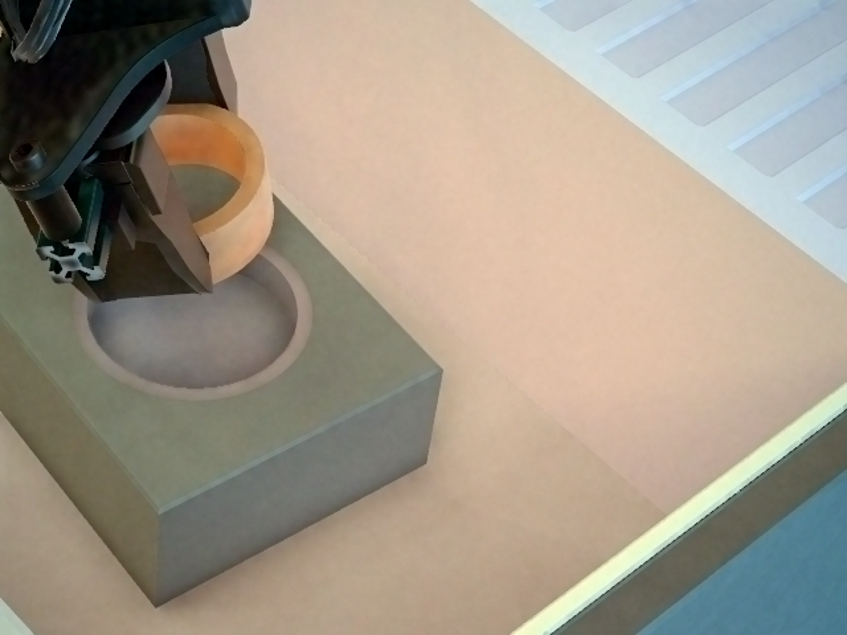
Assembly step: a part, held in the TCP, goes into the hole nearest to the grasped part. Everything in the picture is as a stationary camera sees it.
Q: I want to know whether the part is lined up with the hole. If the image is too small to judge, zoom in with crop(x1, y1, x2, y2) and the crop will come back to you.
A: crop(0, 80, 390, 470)
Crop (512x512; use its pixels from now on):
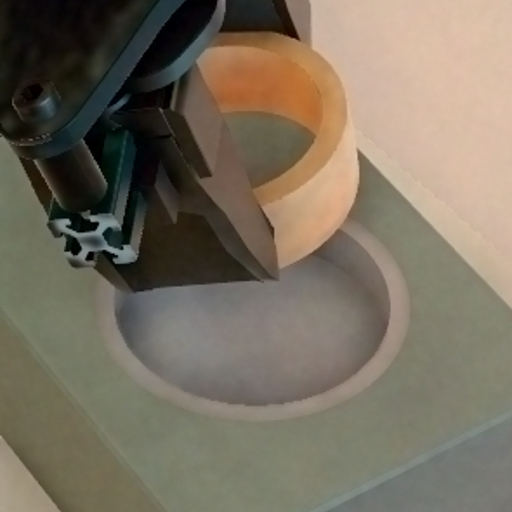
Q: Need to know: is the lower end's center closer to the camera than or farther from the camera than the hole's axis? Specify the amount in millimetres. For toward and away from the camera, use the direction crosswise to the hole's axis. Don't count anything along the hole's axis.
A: Farther, 15.3 mm
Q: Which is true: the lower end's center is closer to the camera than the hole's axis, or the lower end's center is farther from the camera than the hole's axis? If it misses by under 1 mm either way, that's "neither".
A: Farther
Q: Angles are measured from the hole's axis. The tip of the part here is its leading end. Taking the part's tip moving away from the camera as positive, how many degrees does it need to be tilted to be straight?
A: -4°
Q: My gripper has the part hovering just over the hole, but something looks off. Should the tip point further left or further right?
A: Further left.
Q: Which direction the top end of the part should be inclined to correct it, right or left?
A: It should be inclined to the right.
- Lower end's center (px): (235, 183)
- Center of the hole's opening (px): (252, 301)
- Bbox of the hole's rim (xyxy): [113, 203, 390, 405]
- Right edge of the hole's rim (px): (390, 307)
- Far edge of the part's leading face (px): (238, 92)
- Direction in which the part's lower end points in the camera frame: [0.06, 0.62, 0.78]
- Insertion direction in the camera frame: [-0.11, 0.68, 0.73]
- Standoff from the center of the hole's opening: 11.6 mm
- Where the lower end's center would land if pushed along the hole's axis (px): (233, 233)
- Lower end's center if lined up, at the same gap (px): (255, 251)
